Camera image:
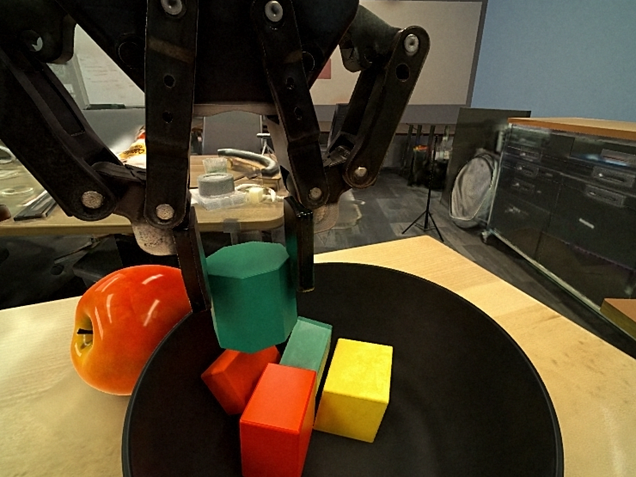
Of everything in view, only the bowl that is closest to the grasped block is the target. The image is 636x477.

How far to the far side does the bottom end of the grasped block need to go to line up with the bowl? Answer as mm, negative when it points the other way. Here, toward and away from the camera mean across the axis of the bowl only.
-17
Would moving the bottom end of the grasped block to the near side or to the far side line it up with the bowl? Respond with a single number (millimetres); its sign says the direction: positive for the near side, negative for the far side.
17
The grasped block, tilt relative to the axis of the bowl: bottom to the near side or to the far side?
near side
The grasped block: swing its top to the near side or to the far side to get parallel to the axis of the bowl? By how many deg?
near side, 4 deg
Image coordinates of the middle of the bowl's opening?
(339, 351)
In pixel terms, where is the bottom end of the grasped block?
(256, 326)
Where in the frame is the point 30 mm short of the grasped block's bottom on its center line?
(249, 270)
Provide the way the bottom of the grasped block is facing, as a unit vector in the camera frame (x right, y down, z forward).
[0.03, 0.94, 0.33]
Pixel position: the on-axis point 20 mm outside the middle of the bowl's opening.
(340, 316)
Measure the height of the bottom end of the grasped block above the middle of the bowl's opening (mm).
4 mm
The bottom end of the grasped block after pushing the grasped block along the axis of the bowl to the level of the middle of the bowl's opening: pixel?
(257, 332)
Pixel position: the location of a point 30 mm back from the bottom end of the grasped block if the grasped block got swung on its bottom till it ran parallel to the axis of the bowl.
(250, 272)
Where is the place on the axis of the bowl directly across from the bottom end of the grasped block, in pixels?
(339, 344)
